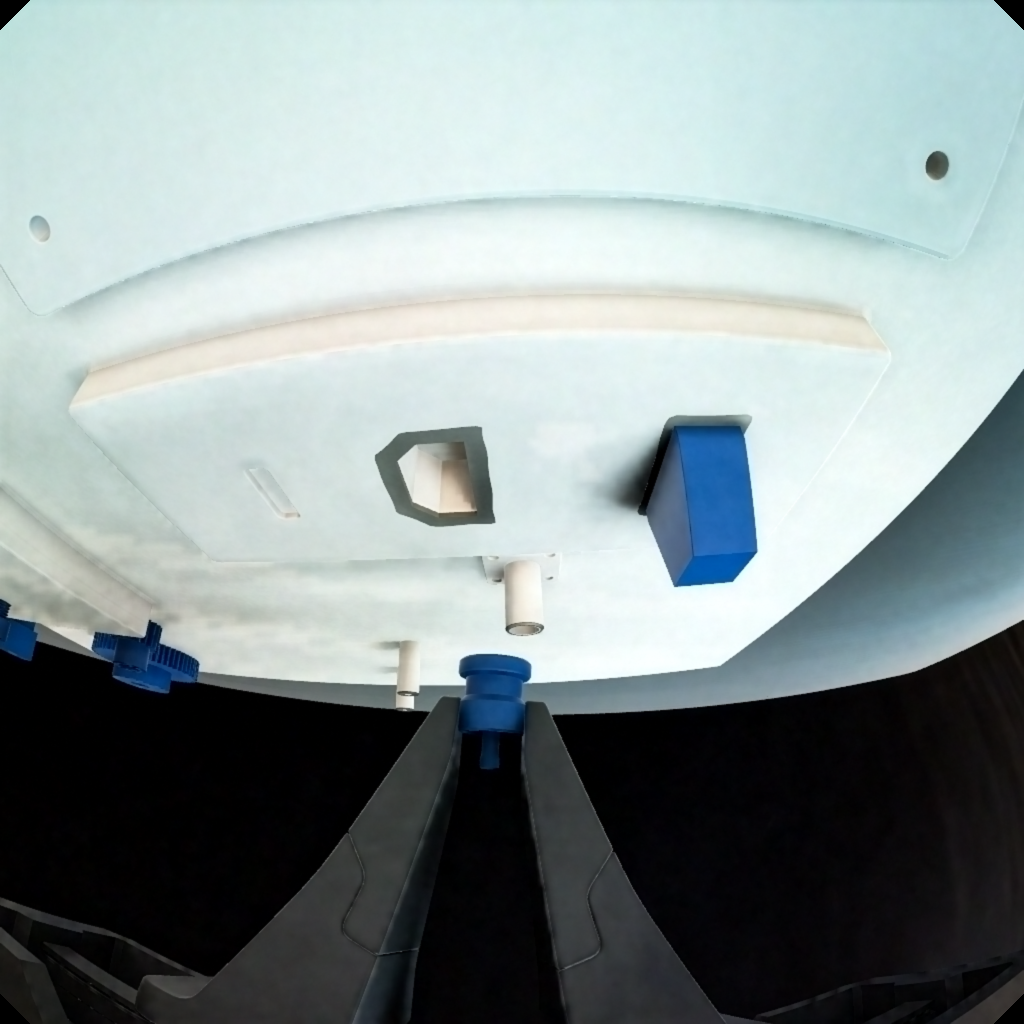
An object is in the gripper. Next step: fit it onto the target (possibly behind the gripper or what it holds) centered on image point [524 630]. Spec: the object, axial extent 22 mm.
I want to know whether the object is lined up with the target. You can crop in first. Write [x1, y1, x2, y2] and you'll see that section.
[380, 610, 620, 850]
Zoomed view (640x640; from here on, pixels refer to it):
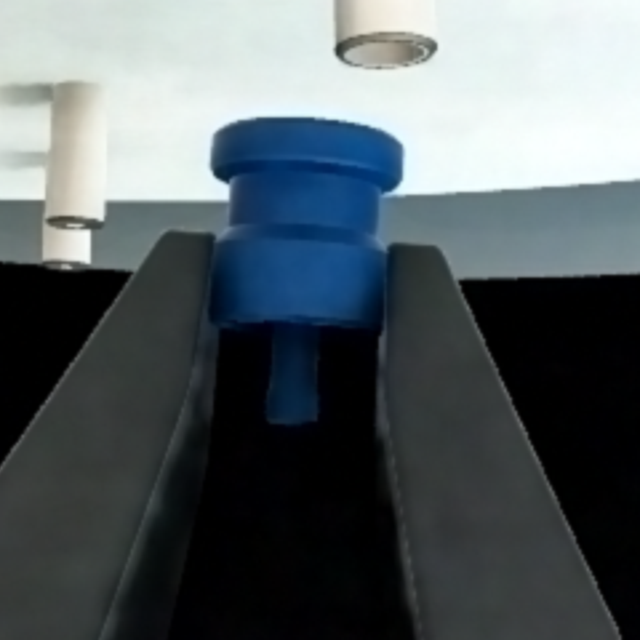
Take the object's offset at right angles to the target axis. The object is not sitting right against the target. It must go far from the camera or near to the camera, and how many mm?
Far from the camera, by 4 mm.
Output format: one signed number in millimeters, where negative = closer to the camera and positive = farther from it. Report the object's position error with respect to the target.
-4
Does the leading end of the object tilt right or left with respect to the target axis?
right
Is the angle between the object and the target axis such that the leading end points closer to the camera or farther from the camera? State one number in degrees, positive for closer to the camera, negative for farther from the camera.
0
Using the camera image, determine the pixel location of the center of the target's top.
[386, 54]
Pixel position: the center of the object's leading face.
[308, 138]
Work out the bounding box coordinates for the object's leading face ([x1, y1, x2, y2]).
[212, 113, 404, 161]
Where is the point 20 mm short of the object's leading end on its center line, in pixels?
[292, 398]
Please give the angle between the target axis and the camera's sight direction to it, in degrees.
72°
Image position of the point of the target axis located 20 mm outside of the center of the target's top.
[396, 297]
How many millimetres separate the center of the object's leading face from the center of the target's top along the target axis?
8 mm
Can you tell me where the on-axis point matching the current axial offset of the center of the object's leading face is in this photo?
[390, 149]
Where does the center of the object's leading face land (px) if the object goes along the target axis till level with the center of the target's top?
[306, 41]
